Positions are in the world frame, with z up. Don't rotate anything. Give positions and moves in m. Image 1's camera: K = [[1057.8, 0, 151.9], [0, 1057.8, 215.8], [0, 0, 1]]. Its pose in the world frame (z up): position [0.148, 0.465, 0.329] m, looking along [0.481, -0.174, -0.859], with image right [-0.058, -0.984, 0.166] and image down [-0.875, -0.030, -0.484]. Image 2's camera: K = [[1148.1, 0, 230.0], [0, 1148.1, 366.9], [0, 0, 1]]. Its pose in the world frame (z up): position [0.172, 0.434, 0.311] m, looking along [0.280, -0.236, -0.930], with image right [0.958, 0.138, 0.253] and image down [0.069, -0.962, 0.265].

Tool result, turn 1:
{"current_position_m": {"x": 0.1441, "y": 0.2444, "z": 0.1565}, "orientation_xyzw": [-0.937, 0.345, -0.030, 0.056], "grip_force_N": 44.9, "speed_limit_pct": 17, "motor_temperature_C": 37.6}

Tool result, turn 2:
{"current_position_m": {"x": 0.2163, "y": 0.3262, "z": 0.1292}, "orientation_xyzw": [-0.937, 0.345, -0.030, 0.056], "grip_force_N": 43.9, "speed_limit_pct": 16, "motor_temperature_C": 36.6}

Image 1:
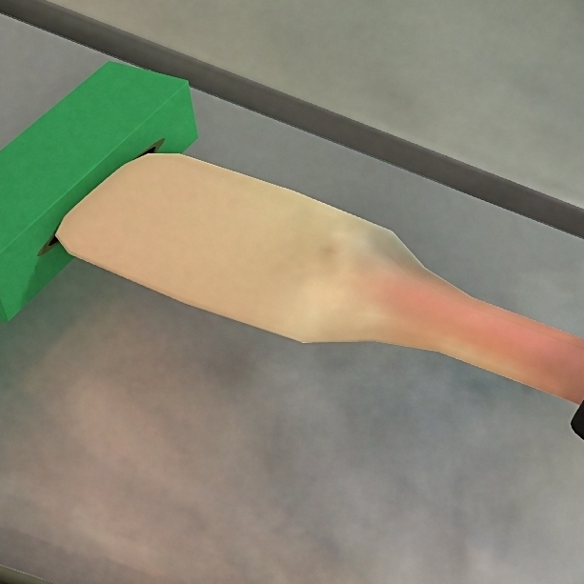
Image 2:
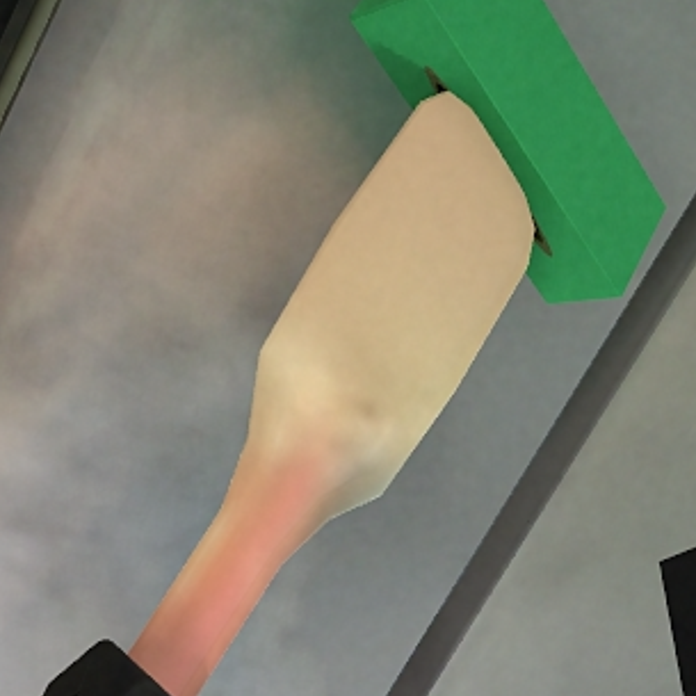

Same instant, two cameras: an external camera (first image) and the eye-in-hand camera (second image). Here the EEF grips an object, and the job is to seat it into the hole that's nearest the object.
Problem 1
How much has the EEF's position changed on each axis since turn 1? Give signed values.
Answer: {"x": 0.0722, "y": 0.0818, "z": -0.0273}
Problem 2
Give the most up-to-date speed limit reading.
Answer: 16%
